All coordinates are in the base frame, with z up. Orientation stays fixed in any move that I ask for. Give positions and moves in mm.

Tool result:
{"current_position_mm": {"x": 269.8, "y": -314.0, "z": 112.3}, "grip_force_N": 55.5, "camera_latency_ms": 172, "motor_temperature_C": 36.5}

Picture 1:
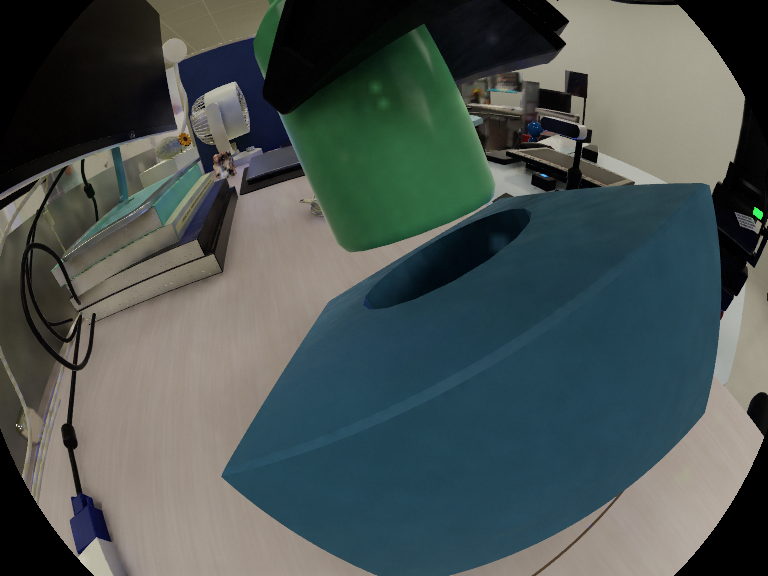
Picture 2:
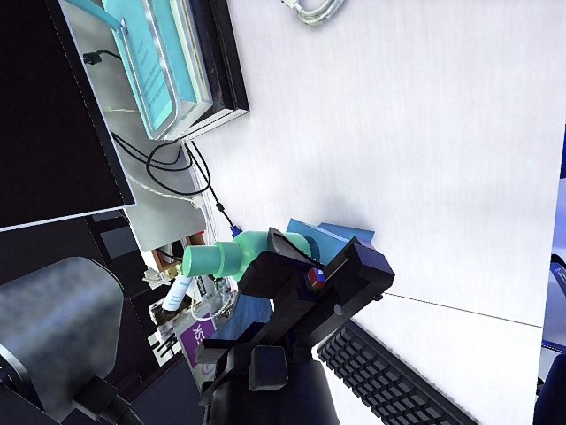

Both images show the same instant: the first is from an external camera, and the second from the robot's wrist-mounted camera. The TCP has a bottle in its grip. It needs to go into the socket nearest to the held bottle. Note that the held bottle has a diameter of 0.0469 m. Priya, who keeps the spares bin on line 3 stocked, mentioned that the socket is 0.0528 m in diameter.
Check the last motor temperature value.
36.5 C
